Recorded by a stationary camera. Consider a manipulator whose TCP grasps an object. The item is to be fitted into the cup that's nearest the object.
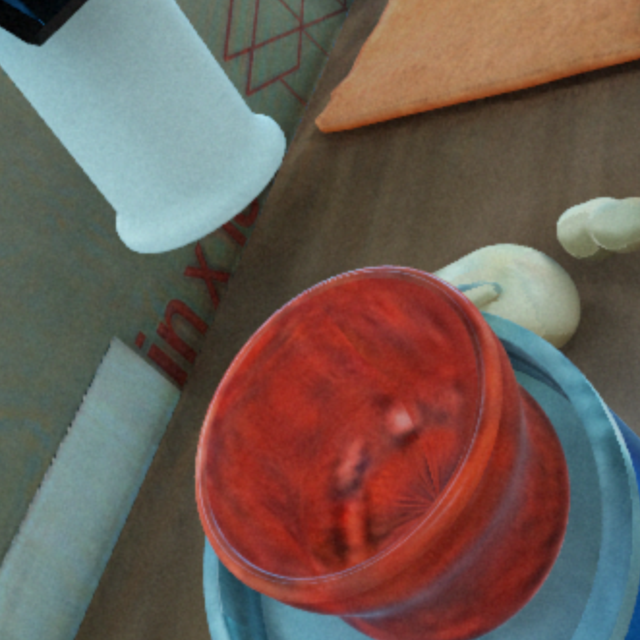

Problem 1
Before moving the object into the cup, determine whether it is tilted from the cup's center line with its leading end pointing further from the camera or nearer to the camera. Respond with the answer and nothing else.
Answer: further
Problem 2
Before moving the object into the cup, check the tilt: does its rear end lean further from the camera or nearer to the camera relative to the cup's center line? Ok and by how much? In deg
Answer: nearer, 3 deg
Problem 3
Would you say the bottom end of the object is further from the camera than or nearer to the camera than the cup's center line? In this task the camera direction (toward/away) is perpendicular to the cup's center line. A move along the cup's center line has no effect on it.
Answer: further
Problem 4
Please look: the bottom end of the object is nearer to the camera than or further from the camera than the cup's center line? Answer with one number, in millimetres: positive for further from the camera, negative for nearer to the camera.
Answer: 19.6
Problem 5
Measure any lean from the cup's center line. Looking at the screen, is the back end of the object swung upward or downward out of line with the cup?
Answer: upward
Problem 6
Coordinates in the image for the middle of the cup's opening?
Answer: x=319, y=405
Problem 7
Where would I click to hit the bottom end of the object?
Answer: x=201, y=187
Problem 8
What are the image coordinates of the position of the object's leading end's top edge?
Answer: x=274, y=127
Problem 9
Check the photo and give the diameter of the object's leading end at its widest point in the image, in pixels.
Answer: 193 px
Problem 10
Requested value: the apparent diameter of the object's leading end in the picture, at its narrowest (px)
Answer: 79 px
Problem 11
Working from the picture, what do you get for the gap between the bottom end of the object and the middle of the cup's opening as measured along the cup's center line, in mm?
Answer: 25.8 mm
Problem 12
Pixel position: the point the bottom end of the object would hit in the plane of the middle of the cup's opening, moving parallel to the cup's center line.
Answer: x=311, y=286
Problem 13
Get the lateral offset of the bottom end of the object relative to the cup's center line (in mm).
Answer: 23.2 mm
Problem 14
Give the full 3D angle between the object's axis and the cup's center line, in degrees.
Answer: 11 deg
